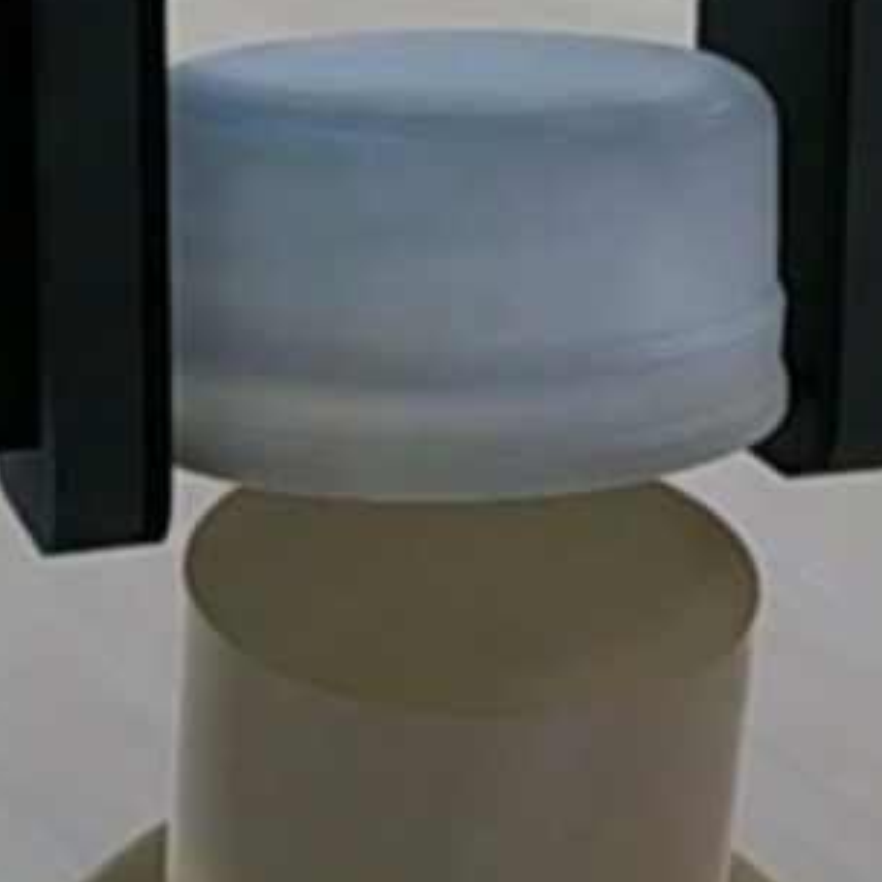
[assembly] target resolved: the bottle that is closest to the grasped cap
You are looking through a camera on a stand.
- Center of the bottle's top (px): [476, 565]
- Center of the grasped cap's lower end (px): [456, 407]
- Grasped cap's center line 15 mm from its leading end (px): [455, 169]
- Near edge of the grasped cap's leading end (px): [440, 502]
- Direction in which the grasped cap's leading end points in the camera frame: [-0.02, 0.99, 0.13]
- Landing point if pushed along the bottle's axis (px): [446, 523]
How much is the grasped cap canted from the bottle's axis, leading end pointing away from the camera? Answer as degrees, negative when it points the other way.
-11
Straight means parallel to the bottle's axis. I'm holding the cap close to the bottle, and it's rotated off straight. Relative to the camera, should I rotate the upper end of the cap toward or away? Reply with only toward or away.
toward
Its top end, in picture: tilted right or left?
left
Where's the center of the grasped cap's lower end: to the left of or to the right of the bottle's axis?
Left
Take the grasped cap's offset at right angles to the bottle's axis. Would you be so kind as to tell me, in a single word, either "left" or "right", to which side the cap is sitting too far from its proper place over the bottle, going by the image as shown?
left
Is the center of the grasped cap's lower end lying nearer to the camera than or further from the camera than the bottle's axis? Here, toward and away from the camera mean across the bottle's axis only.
Further
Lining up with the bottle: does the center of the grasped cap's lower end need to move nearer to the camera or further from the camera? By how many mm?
5.2 mm nearer
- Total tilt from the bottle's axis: 12 degrees
